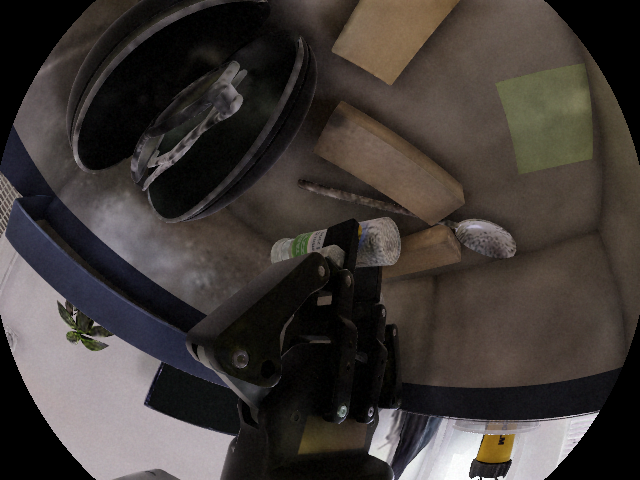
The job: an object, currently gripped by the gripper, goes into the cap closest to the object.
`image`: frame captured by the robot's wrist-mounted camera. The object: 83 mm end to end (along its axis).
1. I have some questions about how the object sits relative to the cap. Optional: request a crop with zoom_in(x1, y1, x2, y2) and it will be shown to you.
zoom_in(240, 170, 380, 310)
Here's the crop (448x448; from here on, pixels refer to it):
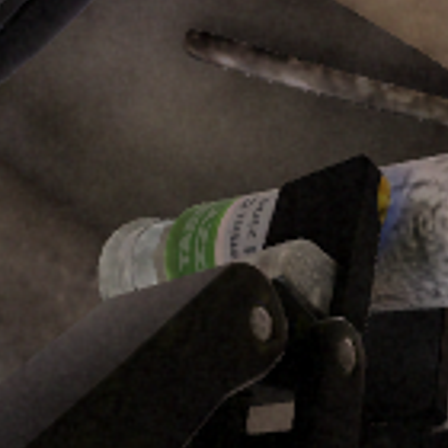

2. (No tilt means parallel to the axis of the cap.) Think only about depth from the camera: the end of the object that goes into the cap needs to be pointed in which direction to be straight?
Away from the camera

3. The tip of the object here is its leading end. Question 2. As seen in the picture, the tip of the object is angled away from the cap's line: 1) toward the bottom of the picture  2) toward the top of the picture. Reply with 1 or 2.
2

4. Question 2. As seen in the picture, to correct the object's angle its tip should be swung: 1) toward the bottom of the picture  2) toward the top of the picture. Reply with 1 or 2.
1

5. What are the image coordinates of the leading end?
(188, 264)

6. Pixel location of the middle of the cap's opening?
(175, 271)

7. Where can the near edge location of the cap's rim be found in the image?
(135, 288)

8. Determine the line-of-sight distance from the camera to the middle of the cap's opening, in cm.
19.1 cm

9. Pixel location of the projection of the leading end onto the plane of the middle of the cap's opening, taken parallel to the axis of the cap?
(175, 269)
